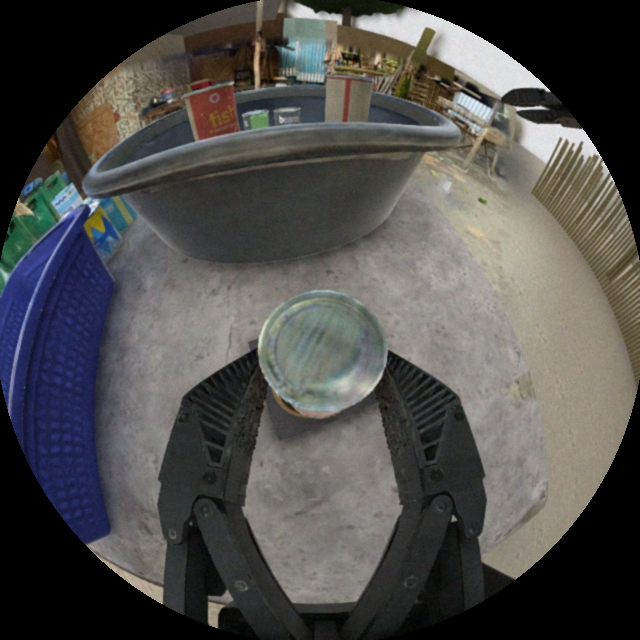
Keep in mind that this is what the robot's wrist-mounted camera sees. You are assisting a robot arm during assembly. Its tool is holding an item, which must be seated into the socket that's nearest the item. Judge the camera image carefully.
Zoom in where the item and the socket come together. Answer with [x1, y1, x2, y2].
[240, 300, 410, 470]
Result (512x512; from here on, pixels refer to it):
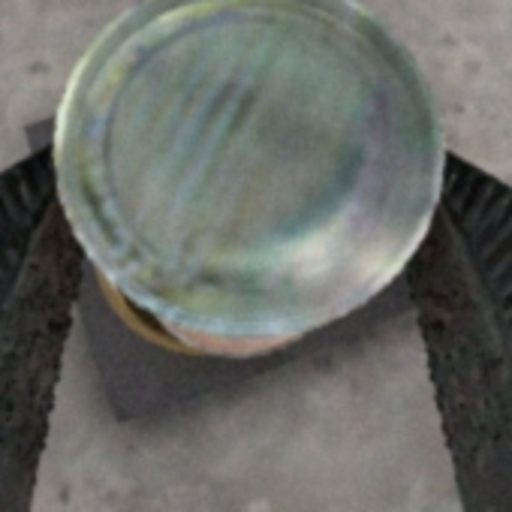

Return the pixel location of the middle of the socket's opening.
(204, 242)

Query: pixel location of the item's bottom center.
(238, 256)

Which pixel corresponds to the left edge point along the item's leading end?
(136, 255)

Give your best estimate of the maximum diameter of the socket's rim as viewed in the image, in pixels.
203 px

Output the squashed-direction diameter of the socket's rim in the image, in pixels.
195 px

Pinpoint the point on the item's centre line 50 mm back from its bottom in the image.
(243, 208)

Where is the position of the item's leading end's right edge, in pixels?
(339, 255)

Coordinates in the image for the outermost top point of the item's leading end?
(238, 160)

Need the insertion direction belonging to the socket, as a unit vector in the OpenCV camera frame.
[-0.03, 0.46, 0.89]

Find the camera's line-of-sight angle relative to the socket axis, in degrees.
11.8 degrees

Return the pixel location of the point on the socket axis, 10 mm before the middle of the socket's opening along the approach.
(203, 234)

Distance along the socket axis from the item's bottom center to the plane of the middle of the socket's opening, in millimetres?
Hard to tell from nearly end-on: probably 0 to 12 mm. A look from the side would help.

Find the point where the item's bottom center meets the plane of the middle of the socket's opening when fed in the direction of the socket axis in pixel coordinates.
(238, 257)

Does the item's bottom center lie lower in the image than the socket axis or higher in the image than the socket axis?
Lower

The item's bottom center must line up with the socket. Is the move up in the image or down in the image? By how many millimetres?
Up, 3.7 mm

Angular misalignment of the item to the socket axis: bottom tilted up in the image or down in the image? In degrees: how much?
Up, 0.3 degrees
